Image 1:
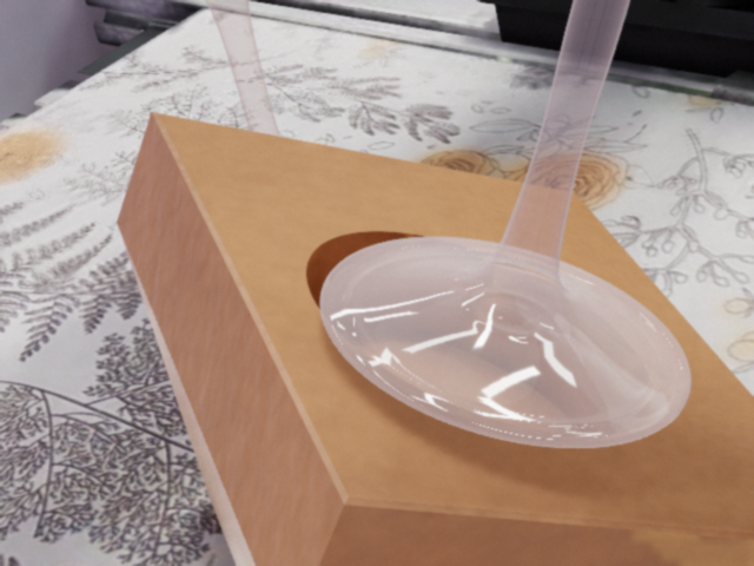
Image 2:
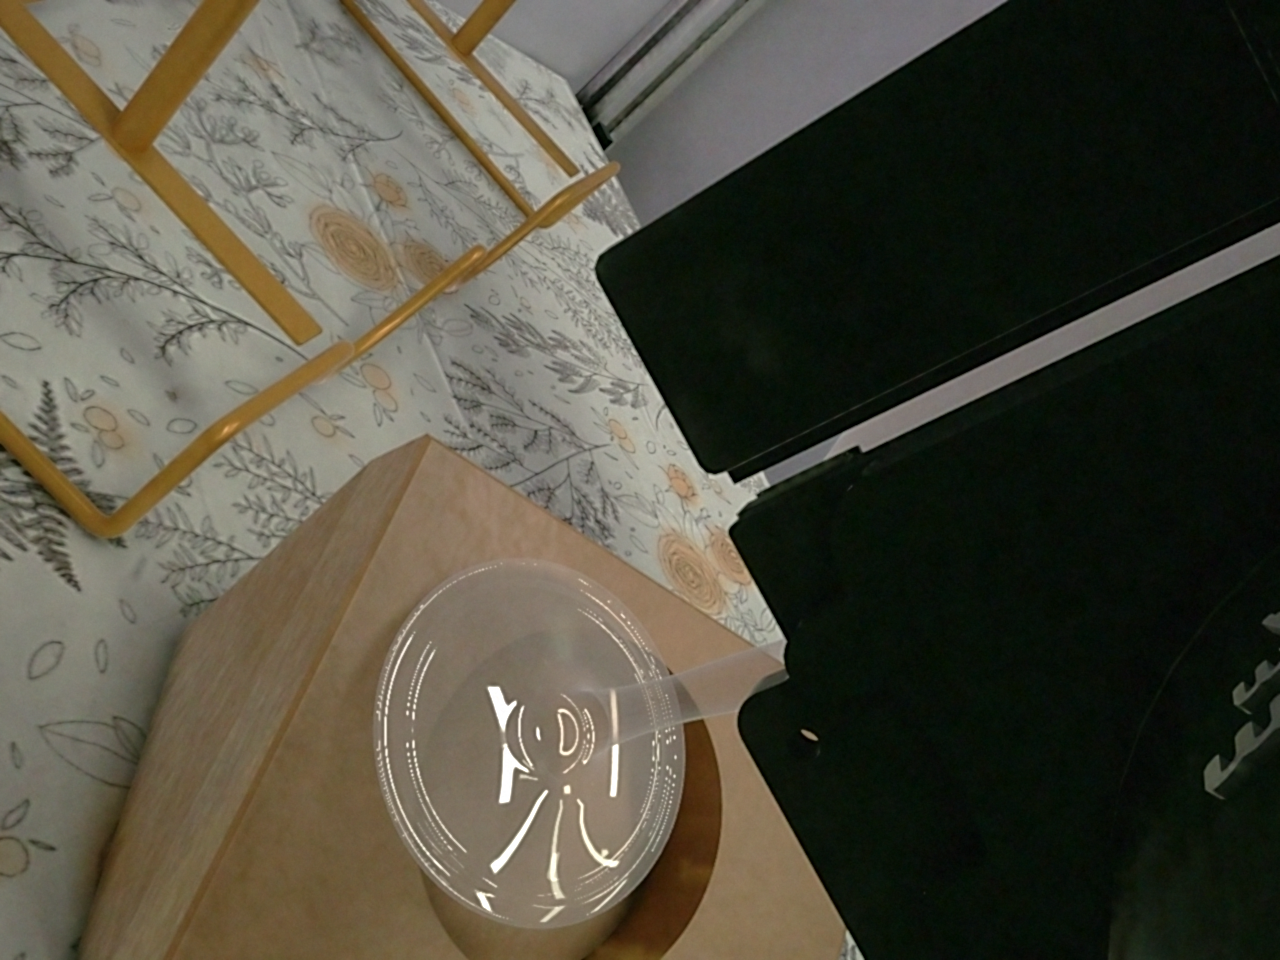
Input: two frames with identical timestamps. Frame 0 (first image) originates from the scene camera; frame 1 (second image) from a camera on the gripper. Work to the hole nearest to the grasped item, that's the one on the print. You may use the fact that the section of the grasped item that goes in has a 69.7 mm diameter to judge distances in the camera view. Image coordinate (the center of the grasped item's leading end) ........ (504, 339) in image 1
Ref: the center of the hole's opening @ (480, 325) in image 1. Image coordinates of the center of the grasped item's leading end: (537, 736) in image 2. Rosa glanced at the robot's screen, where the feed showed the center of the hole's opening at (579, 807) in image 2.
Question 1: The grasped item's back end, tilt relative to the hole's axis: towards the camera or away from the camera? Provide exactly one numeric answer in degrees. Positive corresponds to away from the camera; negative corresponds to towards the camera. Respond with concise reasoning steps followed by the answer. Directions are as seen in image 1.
If it were straight, the grasped item would be seen about 66° from end-on
It's seen about 61° from end-on
Its back end leans 66 - 61 = 5° towards the camera, so its leading end points away from the camera
So: -5

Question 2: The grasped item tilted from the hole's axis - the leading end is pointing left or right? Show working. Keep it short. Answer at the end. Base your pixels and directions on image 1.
Leading end at (504, 339)
50 mm back along its center line: (576, 91)
If it were straight, that would be at (610, 96)
The difference has a component of 33.4 px left
At about 5.86 px/mm, that's 33.4 / 5.86 = 5.7 mm
Its back end leans asin(5.7 / 50) = 7° that way, so its leading end points right
So: right

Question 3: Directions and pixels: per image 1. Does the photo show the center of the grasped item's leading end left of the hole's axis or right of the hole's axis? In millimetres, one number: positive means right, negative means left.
5.2

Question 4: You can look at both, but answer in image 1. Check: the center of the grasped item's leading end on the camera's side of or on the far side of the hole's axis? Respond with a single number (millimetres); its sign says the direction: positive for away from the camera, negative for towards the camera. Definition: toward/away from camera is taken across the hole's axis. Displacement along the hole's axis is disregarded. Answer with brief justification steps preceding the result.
Image 1: leading end at (504, 339), hole at (480, 325)
Image 2: leading end at (537, 736), hole at (579, 807)
Let g be the gap along the axis, d the offset away from image 1's camera, and s the offset to the right in image 1
s ≈ 5.2 mm
In image 1 it looks -0.6 mm out along the axis: 0.91 g + 0.41 d = -0.6
In image 2 it looks -12.8 mm across the axis (down is positive): 0.81 d + 0.58 s = -12.8
Solving: g = 8.1 mm, d = -19.5 mm
So: -19.5
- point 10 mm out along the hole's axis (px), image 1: (499, 282)
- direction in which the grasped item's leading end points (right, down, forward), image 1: [-0.21, 0.86, 0.47]
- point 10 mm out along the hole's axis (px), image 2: (606, 809)
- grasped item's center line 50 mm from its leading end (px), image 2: (704, 691)
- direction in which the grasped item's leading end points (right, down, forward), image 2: [-0.60, 0.29, 0.74]
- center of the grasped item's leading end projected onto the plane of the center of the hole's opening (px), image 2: (517, 737)
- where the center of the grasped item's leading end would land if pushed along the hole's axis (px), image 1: (488, 375)

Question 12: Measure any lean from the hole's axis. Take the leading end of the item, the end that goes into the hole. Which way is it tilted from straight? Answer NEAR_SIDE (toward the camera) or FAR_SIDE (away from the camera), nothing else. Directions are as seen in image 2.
NEAR_SIDE

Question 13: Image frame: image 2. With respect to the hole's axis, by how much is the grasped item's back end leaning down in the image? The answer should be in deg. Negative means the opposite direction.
-7

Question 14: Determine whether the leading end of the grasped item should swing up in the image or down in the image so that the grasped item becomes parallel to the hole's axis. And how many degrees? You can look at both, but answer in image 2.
up, 7°
